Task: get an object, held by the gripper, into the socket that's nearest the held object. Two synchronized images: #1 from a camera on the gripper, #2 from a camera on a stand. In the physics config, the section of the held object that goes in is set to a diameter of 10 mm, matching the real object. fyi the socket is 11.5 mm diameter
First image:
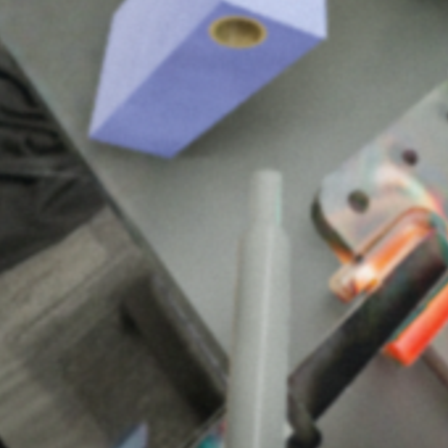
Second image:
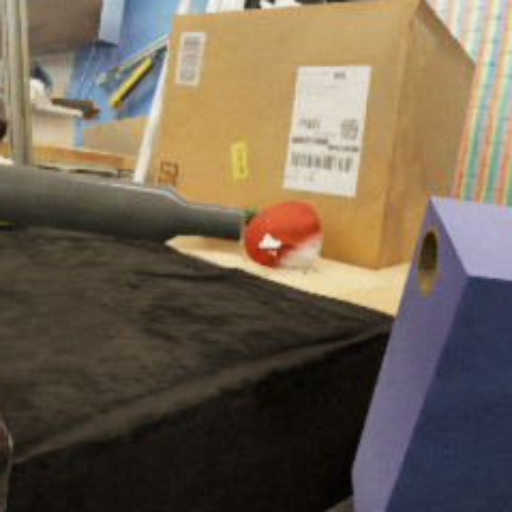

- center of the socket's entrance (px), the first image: (237, 32)
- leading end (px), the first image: (267, 175)
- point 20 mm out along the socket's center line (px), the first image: (232, 107)
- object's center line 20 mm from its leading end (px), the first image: (262, 278)
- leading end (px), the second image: (242, 224)
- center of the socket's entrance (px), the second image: (427, 259)
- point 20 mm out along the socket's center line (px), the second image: (328, 247)
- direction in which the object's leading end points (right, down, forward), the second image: [0.99, 0.14, 0.06]
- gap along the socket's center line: 36 mm
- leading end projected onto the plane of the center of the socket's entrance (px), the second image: (442, 251)
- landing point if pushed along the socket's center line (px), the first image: (271, 29)

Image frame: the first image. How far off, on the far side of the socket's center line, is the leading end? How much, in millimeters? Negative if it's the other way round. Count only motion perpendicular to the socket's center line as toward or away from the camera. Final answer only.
-2

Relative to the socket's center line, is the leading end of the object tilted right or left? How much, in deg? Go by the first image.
1° right

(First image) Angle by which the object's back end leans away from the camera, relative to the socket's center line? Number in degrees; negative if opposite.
0
